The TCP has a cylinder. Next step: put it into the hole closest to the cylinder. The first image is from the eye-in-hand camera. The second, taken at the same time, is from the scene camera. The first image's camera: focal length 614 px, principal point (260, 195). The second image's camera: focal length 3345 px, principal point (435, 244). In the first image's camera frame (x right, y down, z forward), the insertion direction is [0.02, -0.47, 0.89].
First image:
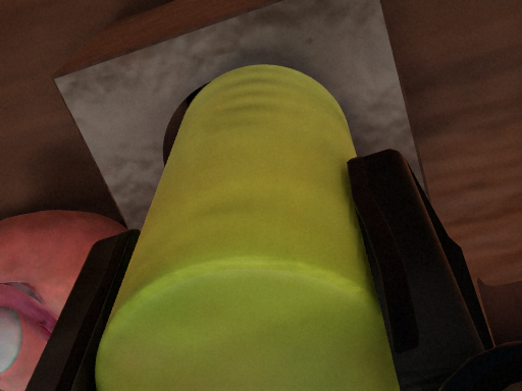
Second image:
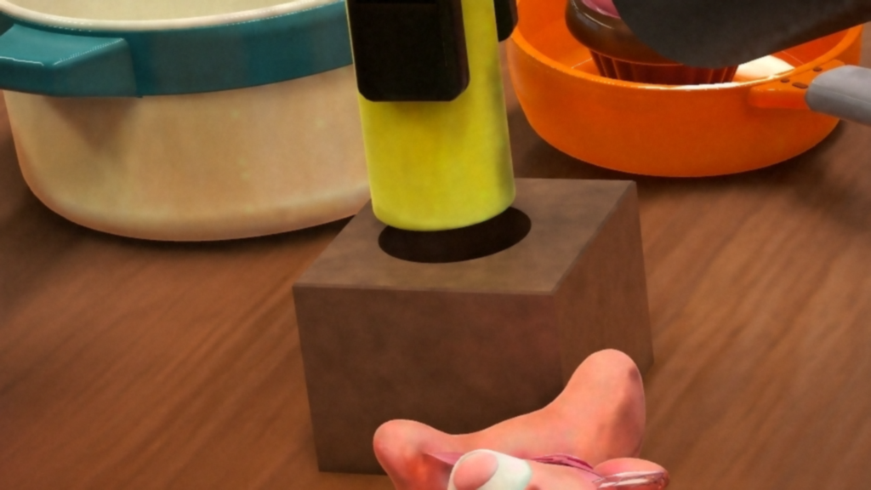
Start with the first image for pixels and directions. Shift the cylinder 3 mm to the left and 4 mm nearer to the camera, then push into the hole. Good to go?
Not yet. That move goes the wrong way. Shift the cylinder 3 mm to the left and 4 mm further from the camera. Then guide it straight in.
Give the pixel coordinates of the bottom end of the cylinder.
(264, 146)
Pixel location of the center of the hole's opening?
(249, 157)
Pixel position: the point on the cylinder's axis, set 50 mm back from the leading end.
(257, 337)
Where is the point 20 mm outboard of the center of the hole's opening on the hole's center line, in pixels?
(244, 210)
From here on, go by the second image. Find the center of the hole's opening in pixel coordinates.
(454, 232)
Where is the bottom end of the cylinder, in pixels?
(444, 203)
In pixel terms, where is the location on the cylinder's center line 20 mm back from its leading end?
(433, 114)
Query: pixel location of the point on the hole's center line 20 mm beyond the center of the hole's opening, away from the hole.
(443, 142)
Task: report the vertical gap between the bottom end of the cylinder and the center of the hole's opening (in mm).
5 mm
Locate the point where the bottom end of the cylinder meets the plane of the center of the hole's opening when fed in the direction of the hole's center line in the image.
(447, 223)
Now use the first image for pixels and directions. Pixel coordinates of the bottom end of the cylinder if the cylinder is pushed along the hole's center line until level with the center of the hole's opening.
(264, 136)
